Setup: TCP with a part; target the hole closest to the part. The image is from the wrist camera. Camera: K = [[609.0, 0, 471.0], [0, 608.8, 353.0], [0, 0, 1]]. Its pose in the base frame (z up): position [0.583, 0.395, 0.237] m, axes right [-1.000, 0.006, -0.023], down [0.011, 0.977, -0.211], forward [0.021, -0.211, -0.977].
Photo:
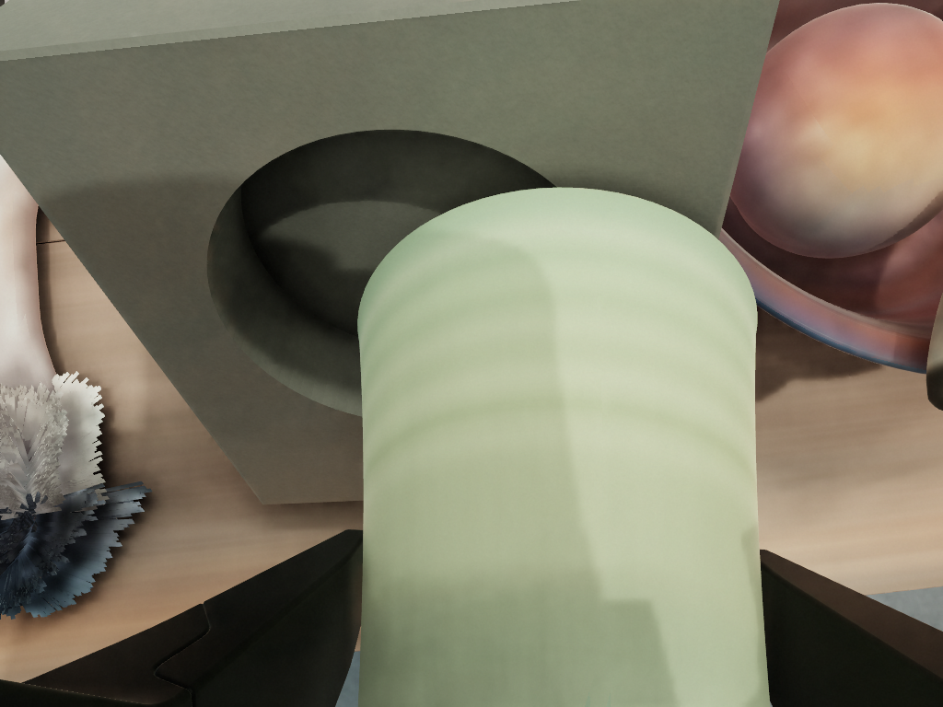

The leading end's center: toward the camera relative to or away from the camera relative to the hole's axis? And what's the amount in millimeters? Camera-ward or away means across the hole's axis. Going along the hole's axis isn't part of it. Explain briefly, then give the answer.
Leading end at [549, 348], hole at [411, 311]
Gap along the axis ≈ 5.1 mm
Pushed straight in, it lands at [547, 330]
Its miss has a component of 19.9 px away from the camera
Scale that way ≈ 3.32 px/mm
Offset = 19.9 / 3.32 = 6.0 mm
Answer: away, 6.0 mm

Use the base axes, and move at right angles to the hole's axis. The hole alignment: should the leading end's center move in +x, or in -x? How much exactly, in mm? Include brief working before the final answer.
Move right ≈ -28.8 mm, along [-1.00, 0.00, -0.01]
Move away from the camera ≈ -6.0 mm, along [0.01, 0.49, -0.87]
x: -28.8 × -1.0 + -6.0 × 0.01 = 28.7 mm
Answer: +x, 28.7 mm

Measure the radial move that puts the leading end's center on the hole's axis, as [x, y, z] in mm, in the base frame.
[28.7, -3.0, 5.4]

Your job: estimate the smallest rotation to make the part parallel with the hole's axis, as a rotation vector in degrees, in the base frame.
[1, -2, 3]

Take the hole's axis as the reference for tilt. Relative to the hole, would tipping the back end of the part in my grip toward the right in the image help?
Yes

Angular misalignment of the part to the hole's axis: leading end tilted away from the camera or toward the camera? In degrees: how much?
toward, 1°

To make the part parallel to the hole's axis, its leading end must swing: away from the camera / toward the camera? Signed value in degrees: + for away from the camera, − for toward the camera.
1

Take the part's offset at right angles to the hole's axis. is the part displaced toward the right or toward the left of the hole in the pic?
toward the right

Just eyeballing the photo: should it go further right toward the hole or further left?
It should go further left.
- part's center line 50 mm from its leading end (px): [553, 591]
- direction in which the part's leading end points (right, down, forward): [0.07, -0.76, 0.65]
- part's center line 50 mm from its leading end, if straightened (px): [575, 590]
